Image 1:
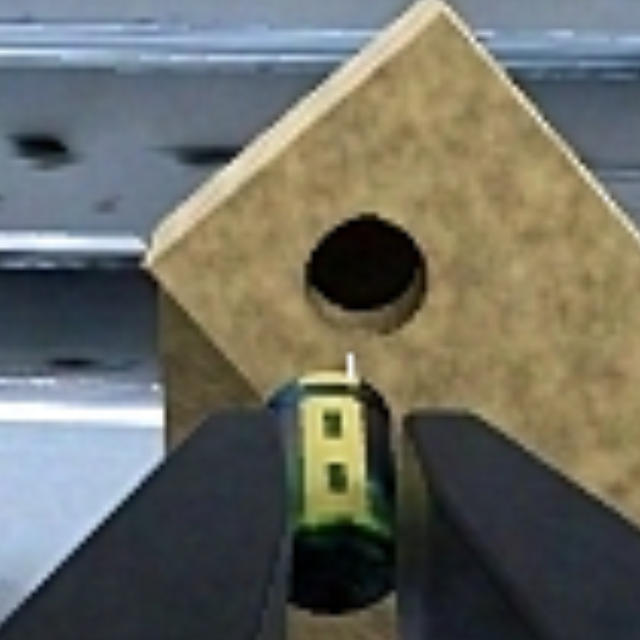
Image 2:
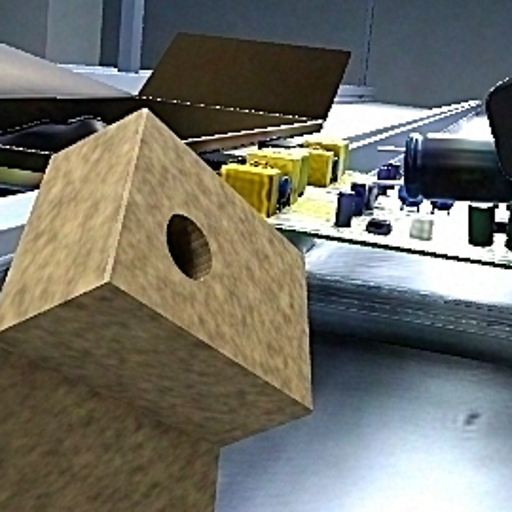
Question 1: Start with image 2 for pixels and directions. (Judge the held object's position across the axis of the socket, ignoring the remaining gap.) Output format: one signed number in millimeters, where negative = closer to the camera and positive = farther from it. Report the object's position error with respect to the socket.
-4.0
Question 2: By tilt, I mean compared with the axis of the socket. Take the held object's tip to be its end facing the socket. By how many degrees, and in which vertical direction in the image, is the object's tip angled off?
26° up
